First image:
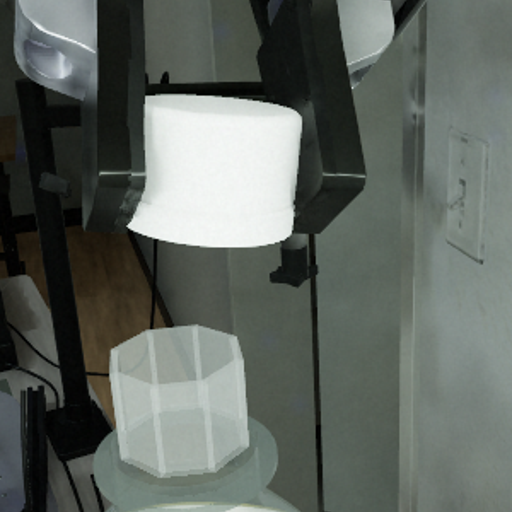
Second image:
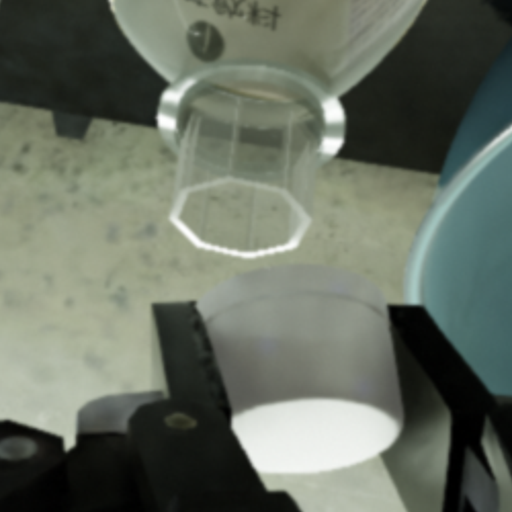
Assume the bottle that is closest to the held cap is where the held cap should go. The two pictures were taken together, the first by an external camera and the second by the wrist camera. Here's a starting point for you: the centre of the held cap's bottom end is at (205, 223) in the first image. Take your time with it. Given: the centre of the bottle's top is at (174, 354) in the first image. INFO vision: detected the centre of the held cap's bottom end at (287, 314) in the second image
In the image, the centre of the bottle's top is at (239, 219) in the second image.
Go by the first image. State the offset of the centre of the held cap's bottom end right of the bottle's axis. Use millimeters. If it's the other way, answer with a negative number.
7.2
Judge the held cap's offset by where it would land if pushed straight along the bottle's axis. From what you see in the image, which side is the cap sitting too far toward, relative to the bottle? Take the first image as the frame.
The right
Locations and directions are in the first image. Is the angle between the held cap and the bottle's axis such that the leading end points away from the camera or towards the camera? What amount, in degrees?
4 deg towards
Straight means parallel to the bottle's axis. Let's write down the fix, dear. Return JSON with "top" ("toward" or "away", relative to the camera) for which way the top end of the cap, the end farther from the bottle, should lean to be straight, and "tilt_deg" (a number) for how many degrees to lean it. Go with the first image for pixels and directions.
{"top": "toward", "tilt_deg": 4}
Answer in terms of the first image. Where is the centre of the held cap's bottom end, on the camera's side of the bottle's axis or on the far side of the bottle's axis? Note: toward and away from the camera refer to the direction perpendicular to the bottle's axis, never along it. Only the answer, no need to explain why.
Far side
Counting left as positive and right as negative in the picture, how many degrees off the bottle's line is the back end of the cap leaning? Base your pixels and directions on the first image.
-9°
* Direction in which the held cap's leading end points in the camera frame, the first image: [-0.07, 0.95, 0.31]
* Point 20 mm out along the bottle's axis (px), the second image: (227, 324)
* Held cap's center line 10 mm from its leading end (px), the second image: (294, 374)
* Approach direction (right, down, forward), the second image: [0.17, -0.81, 0.56]
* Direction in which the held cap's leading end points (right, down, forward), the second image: [0.01, -0.80, 0.60]
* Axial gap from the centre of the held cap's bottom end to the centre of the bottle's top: 20.2 mm
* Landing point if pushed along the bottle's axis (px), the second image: (296, 205)
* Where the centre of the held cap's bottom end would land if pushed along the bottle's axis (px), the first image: (213, 330)
